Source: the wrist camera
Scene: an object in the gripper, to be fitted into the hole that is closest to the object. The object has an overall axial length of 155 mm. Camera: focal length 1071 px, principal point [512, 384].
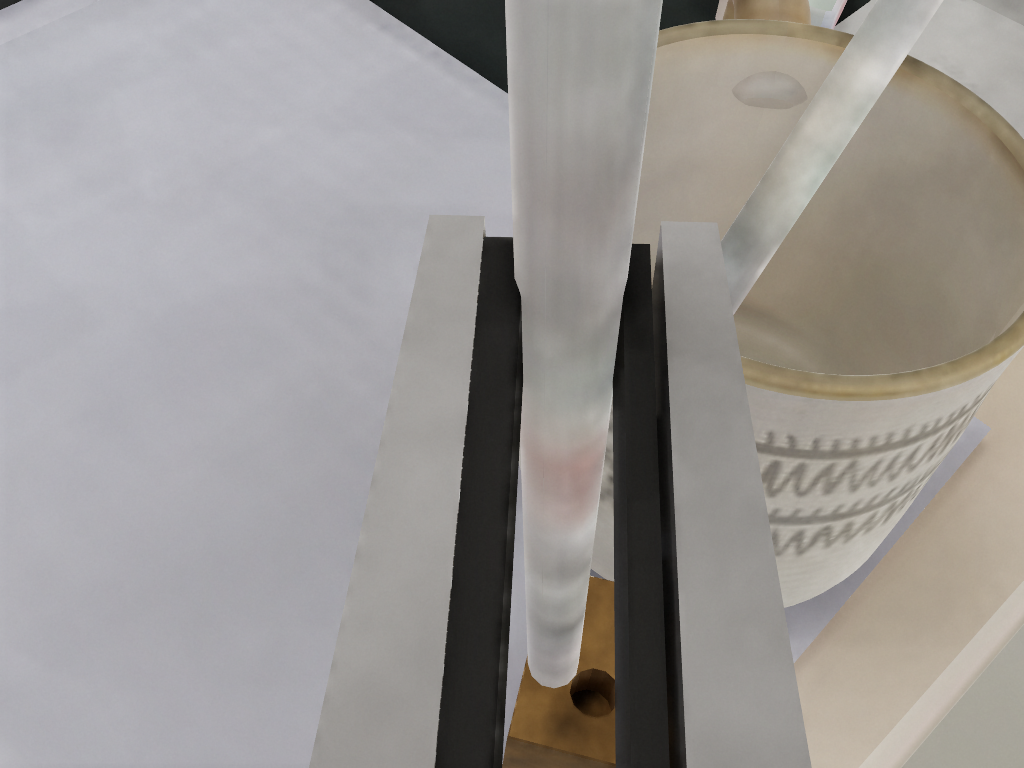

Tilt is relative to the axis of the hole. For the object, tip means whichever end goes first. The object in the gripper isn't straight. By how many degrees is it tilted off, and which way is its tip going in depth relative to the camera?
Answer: 9°, tip away from the camera

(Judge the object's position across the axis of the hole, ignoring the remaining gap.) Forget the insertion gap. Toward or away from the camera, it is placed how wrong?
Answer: Too much toward the camera

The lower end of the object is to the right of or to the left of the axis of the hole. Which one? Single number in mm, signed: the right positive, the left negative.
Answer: -8

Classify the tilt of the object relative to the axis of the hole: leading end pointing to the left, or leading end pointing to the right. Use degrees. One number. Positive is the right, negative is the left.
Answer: 2

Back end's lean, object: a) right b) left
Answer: b

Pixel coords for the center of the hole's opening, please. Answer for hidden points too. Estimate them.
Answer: [594, 692]

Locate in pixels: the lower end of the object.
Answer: [553, 665]

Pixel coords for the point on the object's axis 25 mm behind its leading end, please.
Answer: [555, 618]

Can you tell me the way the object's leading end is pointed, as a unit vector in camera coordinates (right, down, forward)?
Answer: [0.02, 0.48, 0.87]

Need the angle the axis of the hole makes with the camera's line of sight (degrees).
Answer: 22

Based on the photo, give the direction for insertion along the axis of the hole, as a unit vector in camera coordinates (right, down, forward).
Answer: [-0.06, 0.59, 0.80]

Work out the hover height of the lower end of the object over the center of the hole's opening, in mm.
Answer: 16

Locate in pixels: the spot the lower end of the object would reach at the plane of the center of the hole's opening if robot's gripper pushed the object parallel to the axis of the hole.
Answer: [544, 702]

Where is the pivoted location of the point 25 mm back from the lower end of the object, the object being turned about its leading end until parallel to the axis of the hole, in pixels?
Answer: [569, 596]

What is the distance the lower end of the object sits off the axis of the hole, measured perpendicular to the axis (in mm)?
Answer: 9
